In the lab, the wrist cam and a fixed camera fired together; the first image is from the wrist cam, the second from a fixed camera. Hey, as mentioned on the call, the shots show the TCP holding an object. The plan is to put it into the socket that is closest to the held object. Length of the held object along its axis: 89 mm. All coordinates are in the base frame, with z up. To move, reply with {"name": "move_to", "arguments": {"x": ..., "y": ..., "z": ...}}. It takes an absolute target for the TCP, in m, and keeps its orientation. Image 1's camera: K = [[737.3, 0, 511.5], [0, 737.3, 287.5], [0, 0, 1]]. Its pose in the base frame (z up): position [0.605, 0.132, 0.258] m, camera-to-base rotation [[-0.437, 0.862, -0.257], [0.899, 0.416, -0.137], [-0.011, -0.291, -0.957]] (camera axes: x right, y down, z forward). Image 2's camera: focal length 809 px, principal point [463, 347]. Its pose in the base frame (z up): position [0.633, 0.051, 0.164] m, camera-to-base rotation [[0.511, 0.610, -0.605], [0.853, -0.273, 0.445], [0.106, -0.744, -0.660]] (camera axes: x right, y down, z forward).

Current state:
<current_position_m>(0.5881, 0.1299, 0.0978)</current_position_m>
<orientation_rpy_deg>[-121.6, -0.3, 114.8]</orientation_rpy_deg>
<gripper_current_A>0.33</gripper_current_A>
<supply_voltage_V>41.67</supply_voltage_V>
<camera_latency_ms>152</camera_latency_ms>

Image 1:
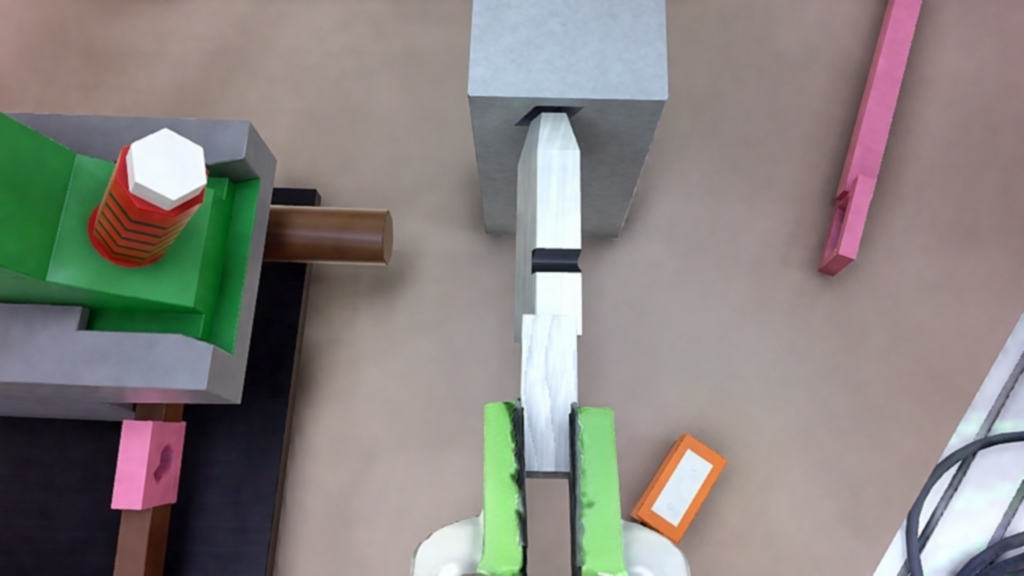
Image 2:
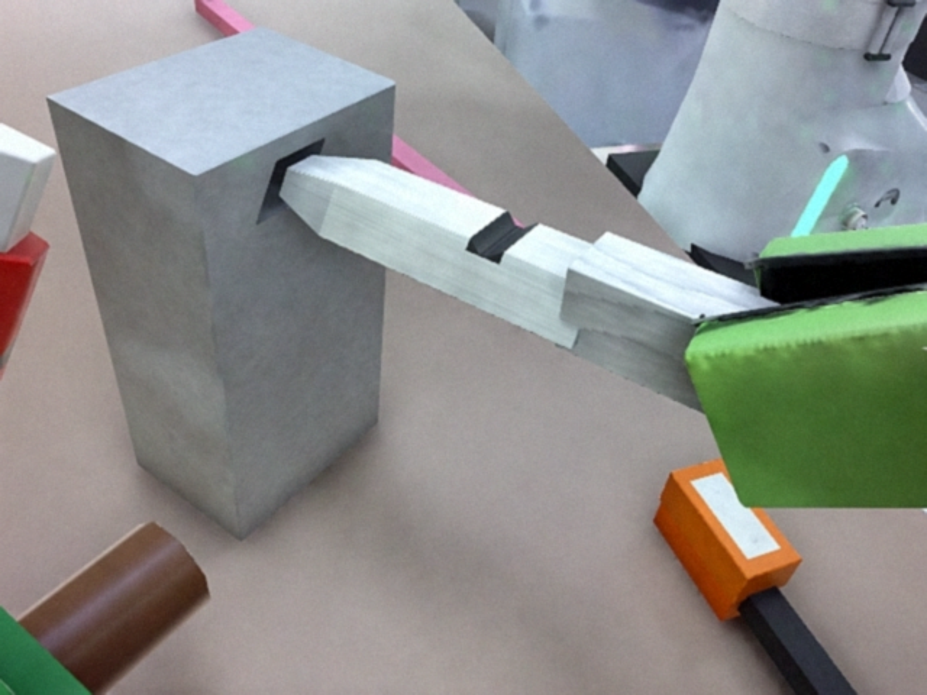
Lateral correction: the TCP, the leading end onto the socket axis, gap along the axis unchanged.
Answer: {"name": "move_to", "arguments": {"x": 0.5881, "y": 0.1299, "z": 0.0963}}

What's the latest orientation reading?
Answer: [-121.6, -0.3, 114.8]
